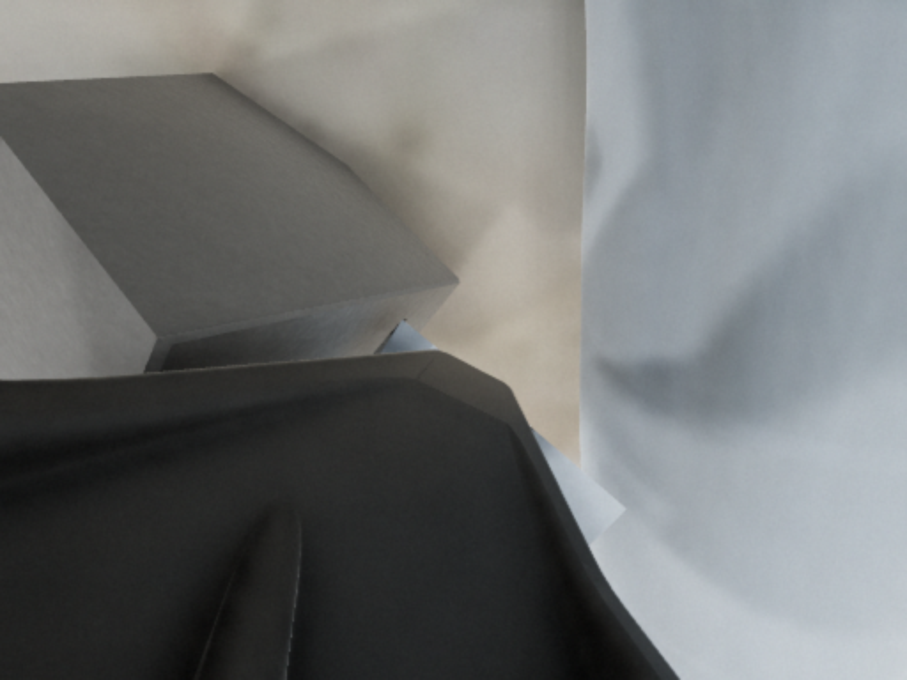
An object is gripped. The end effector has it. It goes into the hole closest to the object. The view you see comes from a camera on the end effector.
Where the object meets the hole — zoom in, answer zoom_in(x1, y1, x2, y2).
zoom_in(250, 240, 450, 440)
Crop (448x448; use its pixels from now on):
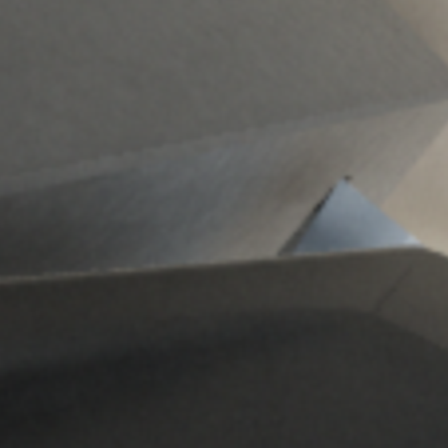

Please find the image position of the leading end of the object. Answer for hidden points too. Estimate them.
[263, 283]

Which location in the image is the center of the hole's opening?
[270, 272]

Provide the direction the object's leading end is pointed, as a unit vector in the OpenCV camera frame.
[-0.73, -0.67, 0.08]

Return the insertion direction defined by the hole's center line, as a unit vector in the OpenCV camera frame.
[-0.68, -0.71, 0.18]

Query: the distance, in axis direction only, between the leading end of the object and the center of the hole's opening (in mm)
3 mm

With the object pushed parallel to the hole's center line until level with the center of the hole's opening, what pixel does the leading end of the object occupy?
[237, 253]

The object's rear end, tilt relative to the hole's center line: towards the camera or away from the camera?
away

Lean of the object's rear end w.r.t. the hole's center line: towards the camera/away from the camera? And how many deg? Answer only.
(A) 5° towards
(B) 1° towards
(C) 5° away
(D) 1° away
C

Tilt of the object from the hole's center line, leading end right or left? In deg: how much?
left, 5°

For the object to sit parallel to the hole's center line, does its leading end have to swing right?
yes

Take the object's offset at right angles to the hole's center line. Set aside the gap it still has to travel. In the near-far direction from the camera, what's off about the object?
It's too near the camera.

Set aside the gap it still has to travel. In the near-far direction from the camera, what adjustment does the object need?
Move it farther from the camera.
